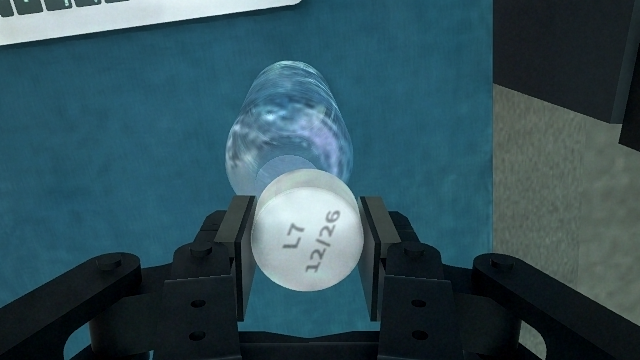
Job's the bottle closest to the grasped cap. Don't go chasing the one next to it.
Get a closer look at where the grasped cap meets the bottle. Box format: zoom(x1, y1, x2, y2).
zoom(160, 100, 350, 290)
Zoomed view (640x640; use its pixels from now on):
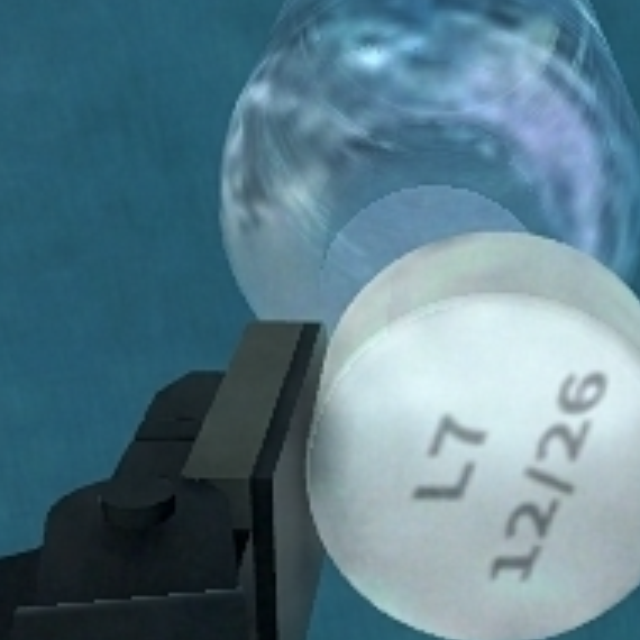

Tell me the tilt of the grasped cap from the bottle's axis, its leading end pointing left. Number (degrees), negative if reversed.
-1

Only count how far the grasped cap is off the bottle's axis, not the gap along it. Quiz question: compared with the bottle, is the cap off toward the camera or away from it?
Toward it

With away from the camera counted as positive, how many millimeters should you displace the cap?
2.5 mm

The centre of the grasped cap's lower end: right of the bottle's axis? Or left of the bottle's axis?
right

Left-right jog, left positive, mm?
5.6 mm
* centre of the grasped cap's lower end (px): [496, 398]
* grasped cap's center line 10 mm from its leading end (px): [497, 440]
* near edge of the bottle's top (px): [428, 185]
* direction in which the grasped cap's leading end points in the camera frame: [-0.04, -0.30, 0.95]
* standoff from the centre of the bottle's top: 35.5 mm
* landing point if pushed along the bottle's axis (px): [484, 274]
